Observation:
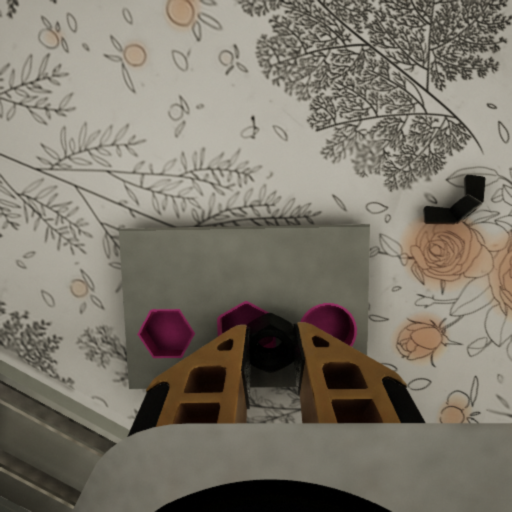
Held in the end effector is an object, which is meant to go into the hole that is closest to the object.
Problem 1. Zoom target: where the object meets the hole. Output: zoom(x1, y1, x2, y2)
zoom(200, 280, 350, 430)
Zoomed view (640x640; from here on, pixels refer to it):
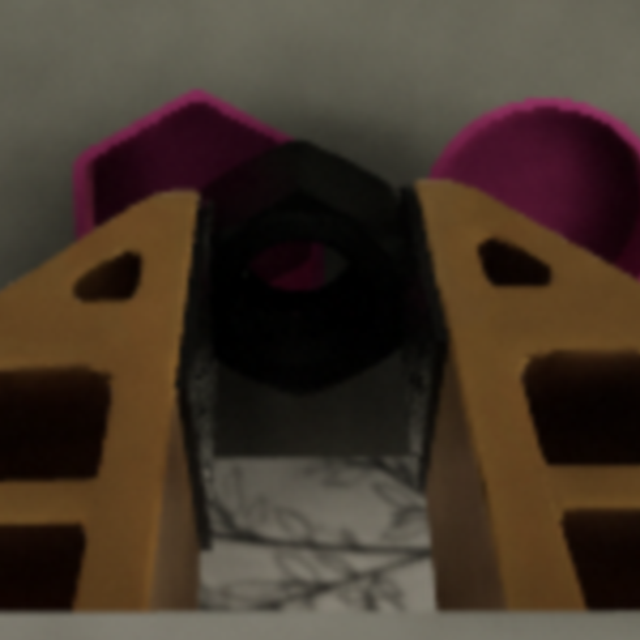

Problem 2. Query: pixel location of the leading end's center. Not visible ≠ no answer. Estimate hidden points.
(297, 234)

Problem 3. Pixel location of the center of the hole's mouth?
(199, 224)

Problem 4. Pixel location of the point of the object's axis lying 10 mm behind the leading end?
(300, 298)

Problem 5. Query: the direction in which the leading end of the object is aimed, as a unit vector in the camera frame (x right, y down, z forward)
[0.01, -0.30, 0.95]

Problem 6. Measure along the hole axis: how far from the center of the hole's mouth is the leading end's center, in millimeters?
3 mm

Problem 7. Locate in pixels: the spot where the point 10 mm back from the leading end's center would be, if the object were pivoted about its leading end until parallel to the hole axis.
(300, 277)

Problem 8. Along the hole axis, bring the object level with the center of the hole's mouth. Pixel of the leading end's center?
(295, 221)

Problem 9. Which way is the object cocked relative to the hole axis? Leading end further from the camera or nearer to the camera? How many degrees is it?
11.0° nearer

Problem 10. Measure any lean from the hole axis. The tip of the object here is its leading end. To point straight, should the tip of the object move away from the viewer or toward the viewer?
away

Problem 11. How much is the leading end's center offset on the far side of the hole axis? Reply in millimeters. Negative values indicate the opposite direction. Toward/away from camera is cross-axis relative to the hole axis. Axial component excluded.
0

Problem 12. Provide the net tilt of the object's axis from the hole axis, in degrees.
11.0
